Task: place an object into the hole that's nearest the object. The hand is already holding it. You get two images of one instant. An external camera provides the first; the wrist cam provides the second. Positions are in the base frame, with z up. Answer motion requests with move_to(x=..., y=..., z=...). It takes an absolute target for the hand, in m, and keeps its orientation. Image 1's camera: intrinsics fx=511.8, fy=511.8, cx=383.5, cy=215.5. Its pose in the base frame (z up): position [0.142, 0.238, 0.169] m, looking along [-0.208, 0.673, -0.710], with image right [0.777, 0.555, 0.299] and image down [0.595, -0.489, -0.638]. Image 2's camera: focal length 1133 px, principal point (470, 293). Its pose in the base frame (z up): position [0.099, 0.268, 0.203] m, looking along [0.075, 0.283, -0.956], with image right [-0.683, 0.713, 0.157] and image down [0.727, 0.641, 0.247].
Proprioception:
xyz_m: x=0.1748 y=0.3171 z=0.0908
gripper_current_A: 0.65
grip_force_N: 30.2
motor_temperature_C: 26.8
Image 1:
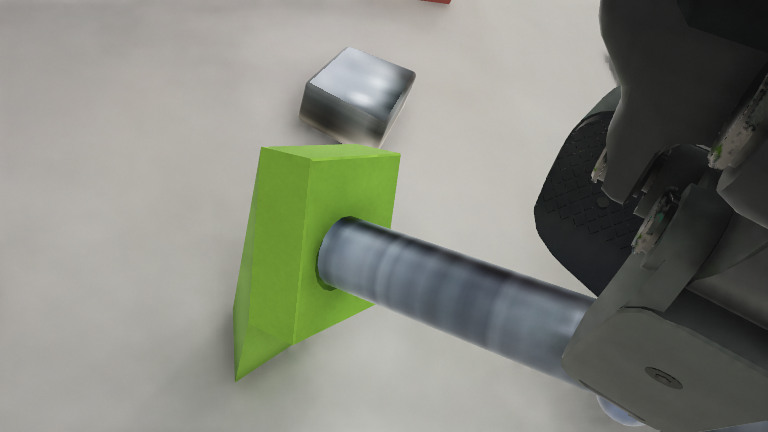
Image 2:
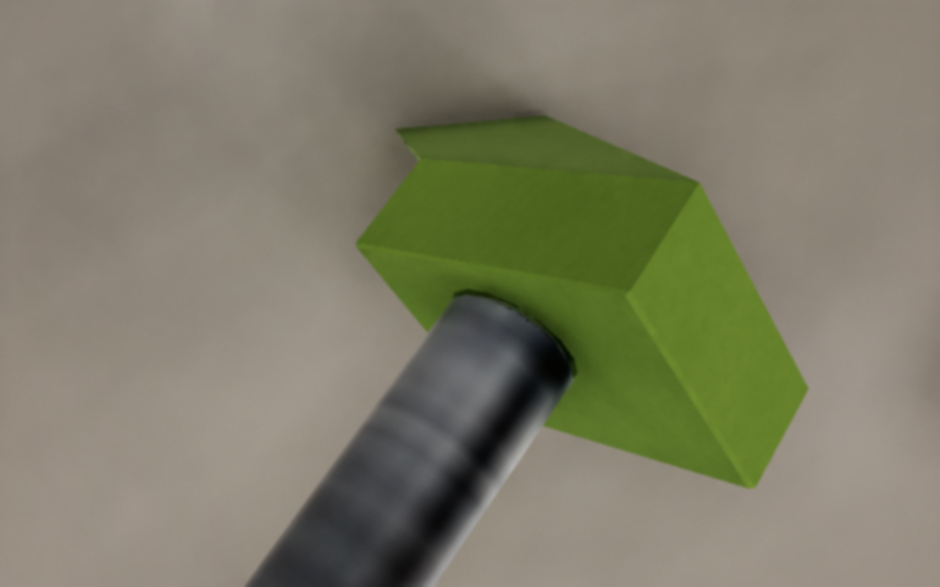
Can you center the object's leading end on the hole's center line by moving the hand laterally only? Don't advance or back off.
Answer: move_to(x=0.1763, y=0.3181, z=0.0879)
